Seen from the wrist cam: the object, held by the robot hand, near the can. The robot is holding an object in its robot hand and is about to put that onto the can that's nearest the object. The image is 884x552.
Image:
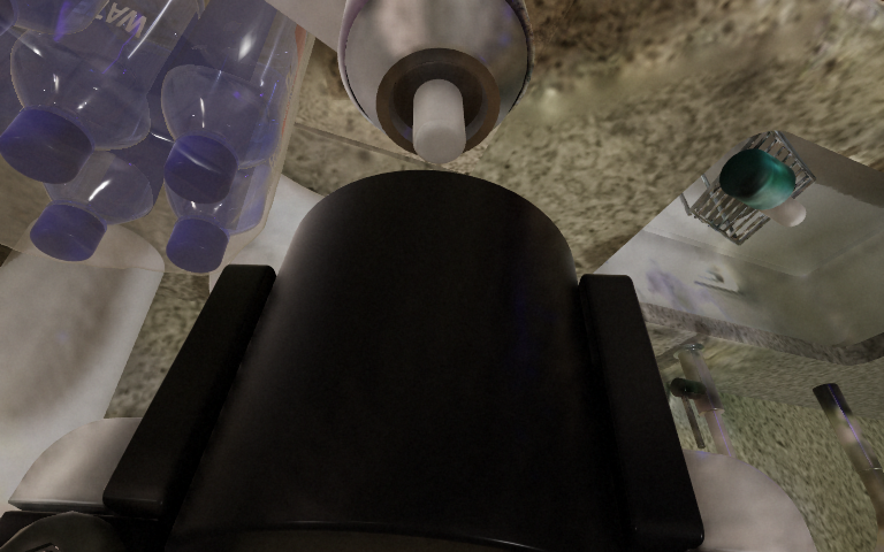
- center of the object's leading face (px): [431, 287]
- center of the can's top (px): [439, 145]
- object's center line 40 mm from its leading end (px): [405, 524]
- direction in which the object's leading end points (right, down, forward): [0.07, -0.73, 0.68]
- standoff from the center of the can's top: 36.1 mm
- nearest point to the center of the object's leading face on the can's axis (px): [443, 276]
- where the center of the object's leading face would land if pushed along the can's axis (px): [429, 158]
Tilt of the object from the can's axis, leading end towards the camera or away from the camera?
away
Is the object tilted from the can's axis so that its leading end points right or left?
right
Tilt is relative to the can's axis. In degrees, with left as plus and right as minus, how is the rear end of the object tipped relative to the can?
+5°
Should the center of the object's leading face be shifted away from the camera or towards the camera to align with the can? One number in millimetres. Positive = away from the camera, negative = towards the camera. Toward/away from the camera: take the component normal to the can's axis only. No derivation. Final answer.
-3.4
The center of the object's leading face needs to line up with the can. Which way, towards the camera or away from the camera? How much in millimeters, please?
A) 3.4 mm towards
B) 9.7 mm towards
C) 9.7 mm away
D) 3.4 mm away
A
